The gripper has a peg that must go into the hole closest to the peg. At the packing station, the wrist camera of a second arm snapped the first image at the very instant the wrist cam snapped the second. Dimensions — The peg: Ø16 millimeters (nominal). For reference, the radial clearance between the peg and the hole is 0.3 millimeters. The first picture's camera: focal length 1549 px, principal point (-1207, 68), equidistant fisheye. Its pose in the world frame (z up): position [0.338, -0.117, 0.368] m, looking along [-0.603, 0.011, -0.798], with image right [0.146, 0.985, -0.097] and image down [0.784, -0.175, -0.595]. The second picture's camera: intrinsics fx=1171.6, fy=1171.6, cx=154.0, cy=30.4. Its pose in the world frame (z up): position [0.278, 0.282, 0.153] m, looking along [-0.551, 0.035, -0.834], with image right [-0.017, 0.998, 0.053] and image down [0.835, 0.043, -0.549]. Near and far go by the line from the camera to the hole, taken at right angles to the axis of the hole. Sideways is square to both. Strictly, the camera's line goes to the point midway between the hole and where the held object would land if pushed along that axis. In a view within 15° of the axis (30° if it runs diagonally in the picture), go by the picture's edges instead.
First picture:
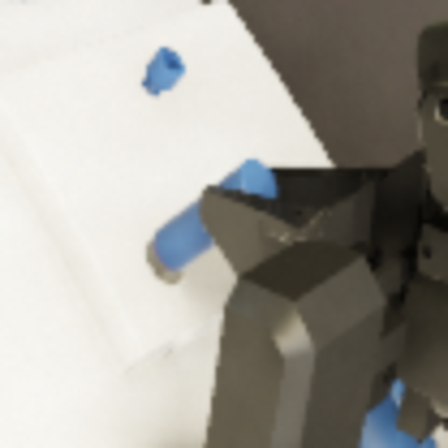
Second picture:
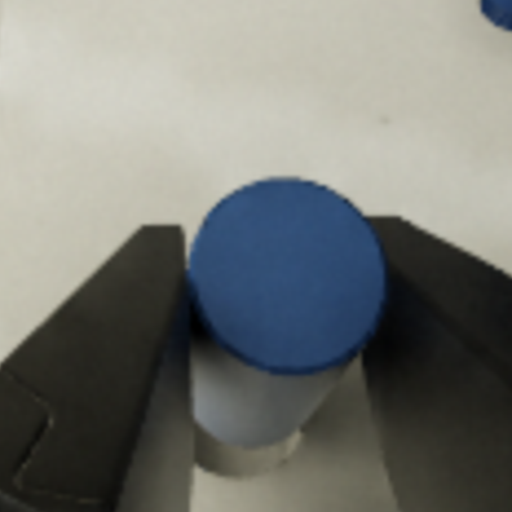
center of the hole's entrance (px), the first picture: (164, 261)
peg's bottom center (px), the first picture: (170, 248)
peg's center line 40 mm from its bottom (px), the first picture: (242, 195)
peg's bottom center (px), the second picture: (249, 377)
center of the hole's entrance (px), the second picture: (234, 403)
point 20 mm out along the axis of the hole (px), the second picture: (255, 348)
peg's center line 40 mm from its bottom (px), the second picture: (279, 297)
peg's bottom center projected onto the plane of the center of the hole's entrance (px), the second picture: (246, 385)
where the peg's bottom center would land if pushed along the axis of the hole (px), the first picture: (164, 254)
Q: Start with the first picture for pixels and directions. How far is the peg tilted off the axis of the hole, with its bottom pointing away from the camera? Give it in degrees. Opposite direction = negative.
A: +5
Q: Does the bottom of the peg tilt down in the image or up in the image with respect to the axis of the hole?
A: up
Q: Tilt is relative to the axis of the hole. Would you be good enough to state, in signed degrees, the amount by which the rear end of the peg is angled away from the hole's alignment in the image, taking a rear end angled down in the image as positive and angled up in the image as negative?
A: +6°
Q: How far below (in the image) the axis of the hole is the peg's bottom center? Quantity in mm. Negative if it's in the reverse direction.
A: -2
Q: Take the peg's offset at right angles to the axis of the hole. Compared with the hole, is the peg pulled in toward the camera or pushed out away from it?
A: Pushed out
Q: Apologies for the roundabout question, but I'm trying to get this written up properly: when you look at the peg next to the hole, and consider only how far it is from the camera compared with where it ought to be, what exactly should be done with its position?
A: Move it closer to the camera
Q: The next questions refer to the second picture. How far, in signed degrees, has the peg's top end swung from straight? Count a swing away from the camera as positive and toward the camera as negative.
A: -8°
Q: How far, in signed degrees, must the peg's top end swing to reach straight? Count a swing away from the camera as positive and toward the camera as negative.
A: +8°
